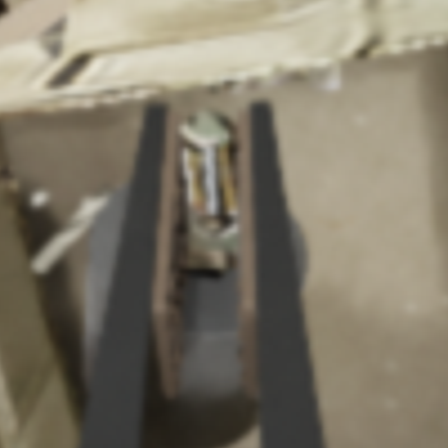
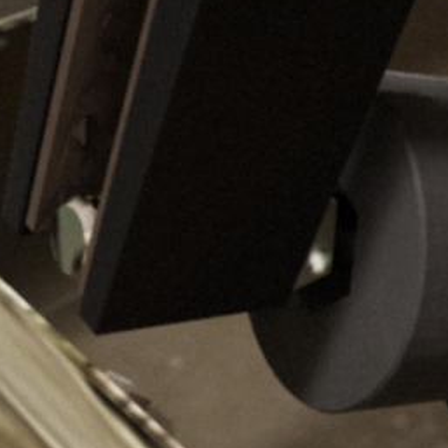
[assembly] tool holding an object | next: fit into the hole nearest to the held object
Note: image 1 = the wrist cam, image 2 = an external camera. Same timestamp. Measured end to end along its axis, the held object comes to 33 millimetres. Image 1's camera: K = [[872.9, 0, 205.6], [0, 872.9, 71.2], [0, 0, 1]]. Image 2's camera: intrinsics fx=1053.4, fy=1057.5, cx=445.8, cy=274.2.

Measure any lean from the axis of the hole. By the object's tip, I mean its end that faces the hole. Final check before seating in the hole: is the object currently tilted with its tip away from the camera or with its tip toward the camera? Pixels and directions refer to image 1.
It is tilted with its tip 3° away from the camera.

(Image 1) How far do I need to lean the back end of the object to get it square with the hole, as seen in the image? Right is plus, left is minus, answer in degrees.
9°

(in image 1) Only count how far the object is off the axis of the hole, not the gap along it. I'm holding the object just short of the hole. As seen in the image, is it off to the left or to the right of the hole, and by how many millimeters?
To the right, 3.2 mm
